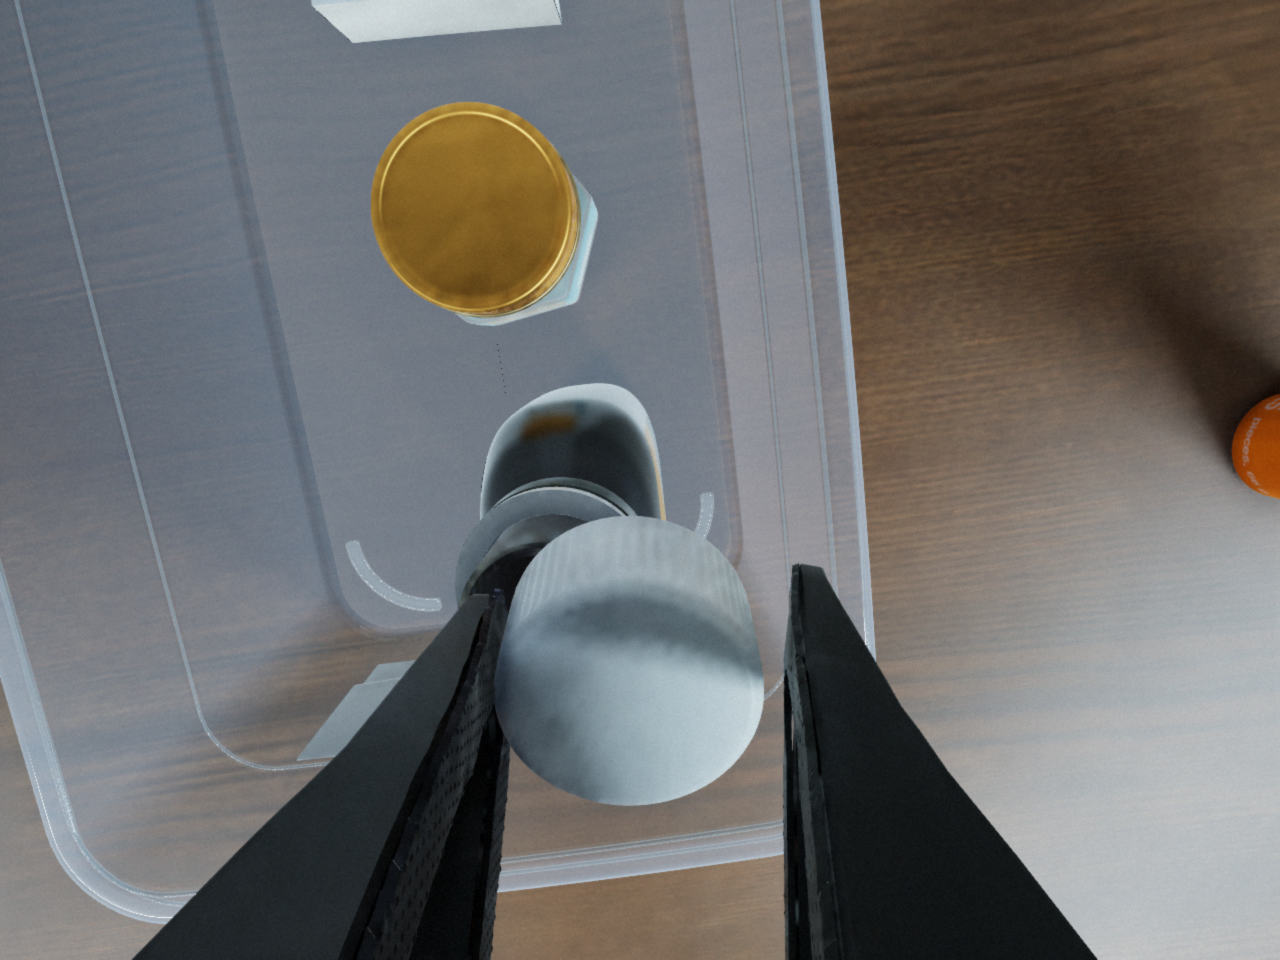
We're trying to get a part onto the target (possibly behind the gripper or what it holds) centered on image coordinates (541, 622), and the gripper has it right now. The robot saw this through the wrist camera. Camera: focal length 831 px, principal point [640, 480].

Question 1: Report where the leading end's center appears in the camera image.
[630, 623]
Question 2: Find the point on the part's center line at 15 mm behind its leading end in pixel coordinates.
[628, 697]
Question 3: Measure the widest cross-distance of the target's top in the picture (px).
170 px
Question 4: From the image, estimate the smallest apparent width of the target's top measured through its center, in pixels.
159 px
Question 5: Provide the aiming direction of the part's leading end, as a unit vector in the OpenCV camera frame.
[0.00, -0.38, 0.93]
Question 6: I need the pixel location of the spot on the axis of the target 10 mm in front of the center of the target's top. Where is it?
[529, 650]
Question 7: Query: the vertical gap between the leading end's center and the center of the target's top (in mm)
4.0 mm
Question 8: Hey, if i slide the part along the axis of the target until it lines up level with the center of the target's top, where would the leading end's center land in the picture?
[631, 613]
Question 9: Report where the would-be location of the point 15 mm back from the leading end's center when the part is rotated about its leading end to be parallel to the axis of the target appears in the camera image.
[626, 670]
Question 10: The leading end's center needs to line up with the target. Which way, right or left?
Left
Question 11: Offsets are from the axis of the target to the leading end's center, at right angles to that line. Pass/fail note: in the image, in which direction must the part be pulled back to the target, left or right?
Left
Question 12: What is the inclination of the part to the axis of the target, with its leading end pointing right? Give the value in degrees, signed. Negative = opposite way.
-4
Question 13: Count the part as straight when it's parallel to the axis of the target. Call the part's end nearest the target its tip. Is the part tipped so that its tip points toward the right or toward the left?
Its tip points toward the left.
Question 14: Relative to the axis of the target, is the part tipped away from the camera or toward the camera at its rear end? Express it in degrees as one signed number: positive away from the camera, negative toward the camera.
12
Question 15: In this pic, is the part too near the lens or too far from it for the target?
Too near
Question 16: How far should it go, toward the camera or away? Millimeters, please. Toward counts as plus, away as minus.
-4.1 mm
